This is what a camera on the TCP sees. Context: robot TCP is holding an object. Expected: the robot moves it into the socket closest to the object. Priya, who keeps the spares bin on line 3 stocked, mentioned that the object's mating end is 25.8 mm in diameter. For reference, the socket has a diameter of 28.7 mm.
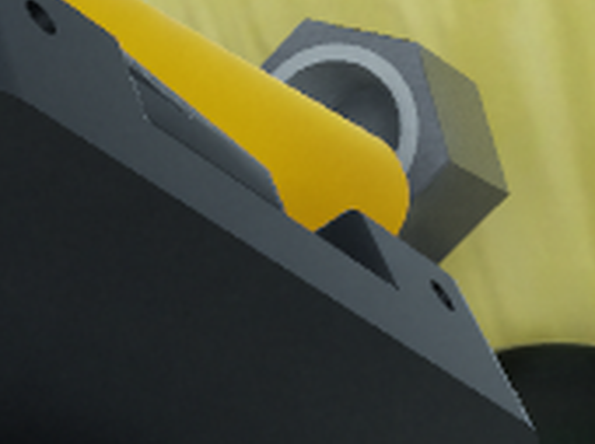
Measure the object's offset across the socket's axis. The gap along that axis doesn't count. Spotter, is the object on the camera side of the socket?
Yes

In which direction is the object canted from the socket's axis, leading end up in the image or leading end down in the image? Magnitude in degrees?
0°

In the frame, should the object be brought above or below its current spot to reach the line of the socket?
Above

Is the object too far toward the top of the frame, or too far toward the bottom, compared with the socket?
Too far toward the bottom

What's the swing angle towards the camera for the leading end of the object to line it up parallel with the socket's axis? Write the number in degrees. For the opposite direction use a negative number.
-7

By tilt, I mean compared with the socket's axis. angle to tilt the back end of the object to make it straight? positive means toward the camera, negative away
+7°
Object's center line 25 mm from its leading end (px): (282, 167)
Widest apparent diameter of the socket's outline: 142 px
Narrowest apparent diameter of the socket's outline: 134 px
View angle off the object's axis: 30°
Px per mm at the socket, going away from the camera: 4.7
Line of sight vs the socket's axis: 25°
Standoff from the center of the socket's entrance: 15.5 mm
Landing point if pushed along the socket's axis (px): (383, 212)
